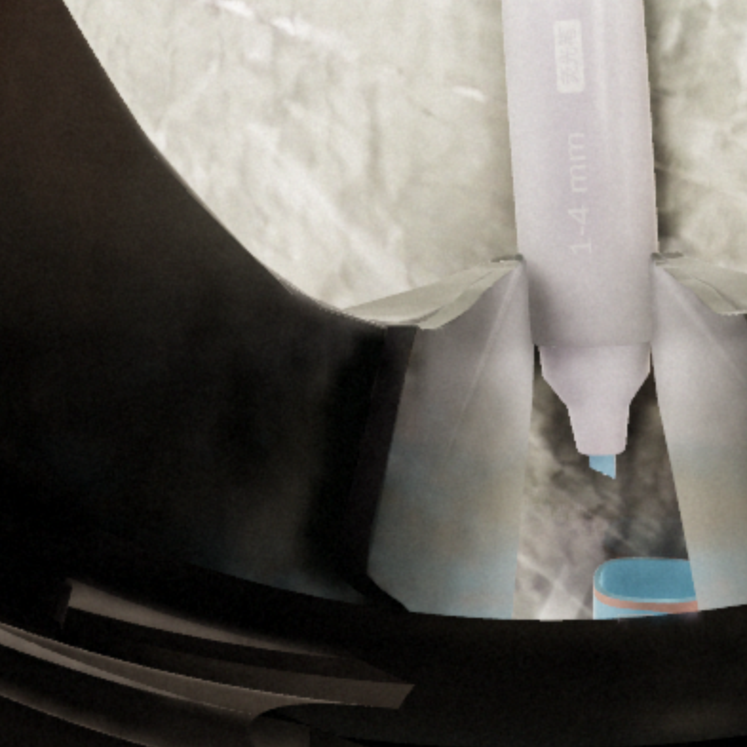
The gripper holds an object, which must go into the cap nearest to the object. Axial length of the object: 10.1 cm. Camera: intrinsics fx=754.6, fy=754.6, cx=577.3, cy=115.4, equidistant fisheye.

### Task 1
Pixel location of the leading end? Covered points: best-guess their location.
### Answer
(608, 476)
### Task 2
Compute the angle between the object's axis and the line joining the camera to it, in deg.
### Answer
61.4 degrees
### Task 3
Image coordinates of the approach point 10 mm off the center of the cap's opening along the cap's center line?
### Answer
(655, 538)
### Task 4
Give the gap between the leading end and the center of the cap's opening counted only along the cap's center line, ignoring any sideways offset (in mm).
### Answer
24 mm
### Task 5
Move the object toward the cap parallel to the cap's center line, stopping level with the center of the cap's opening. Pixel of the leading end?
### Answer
(607, 580)
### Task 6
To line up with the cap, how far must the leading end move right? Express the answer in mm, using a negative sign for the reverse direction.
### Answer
9
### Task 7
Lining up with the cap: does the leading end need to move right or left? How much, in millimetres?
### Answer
Right, 9 mm
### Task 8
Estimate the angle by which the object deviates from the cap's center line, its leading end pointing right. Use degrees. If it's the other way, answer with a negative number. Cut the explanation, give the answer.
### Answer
3.5
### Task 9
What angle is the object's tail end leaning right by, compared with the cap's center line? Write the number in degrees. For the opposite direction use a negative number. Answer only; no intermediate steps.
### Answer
-3.5
